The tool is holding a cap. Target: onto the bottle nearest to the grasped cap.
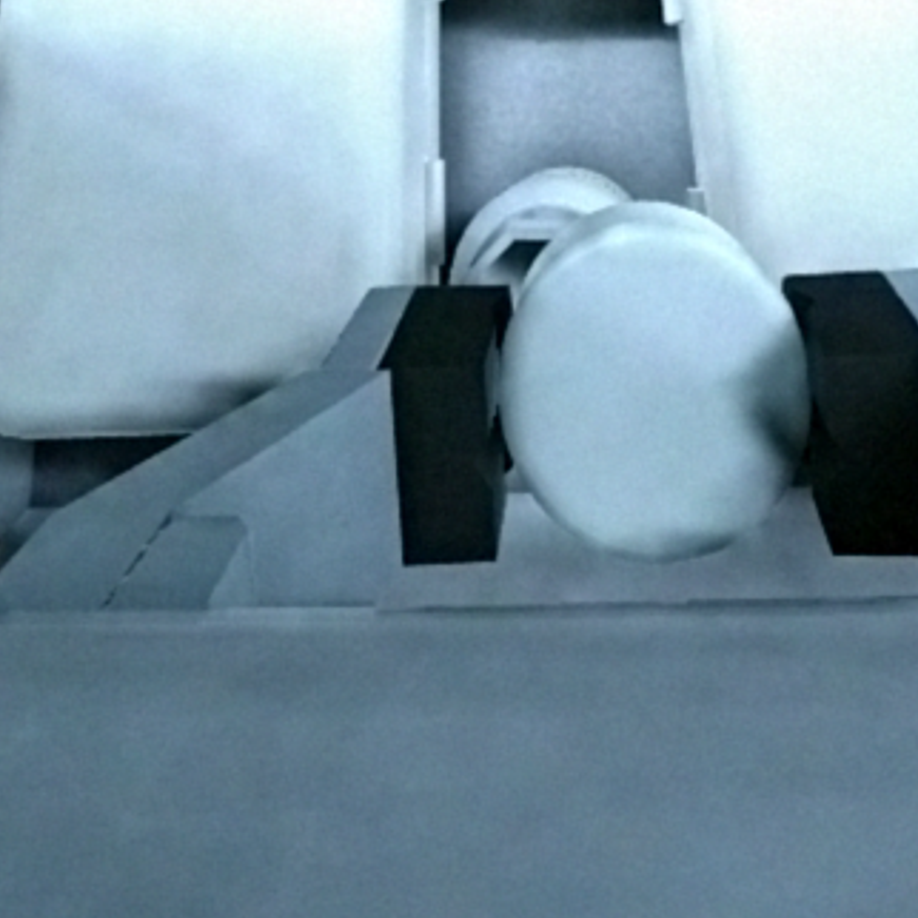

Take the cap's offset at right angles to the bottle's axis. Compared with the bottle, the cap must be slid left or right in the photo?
Left
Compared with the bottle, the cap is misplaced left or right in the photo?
Right
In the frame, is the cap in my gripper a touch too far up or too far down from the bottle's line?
up
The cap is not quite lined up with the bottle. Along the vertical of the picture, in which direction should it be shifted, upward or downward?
Downward
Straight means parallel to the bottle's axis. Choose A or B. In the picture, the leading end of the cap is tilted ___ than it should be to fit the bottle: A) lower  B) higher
B
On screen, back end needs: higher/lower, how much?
Higher, 3°
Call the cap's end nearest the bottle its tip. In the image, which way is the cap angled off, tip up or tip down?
Tip up
